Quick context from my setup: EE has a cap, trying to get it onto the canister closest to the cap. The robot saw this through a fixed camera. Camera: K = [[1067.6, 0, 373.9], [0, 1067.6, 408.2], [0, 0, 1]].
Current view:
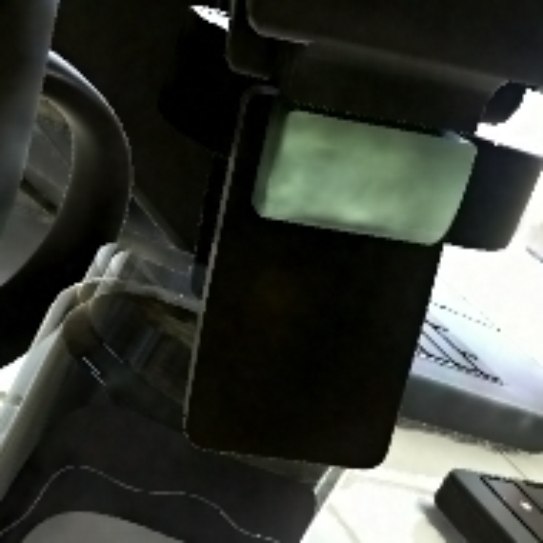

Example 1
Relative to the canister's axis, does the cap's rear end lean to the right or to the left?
Left
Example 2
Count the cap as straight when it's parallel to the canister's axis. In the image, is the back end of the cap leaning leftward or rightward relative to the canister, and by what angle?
Leftward, 9°
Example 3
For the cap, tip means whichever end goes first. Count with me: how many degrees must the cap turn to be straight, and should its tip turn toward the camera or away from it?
2 degrees, toward the camera.
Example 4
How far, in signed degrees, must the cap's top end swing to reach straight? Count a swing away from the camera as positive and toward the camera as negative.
+2°
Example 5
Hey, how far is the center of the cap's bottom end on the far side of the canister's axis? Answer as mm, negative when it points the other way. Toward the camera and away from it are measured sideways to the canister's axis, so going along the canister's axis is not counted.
-2
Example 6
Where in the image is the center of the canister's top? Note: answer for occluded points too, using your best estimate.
(220, 359)
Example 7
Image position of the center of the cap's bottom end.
(337, 174)
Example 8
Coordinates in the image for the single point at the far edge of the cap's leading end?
(348, 152)
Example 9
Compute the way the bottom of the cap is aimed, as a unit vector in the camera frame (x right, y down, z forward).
[-0.37, 0.87, 0.33]
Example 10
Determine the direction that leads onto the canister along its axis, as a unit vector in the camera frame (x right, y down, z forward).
[-0.51, 0.81, 0.29]
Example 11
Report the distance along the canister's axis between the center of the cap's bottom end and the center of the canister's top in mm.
28 mm
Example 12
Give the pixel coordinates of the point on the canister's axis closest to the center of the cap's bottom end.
(330, 167)
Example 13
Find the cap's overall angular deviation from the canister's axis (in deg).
9°
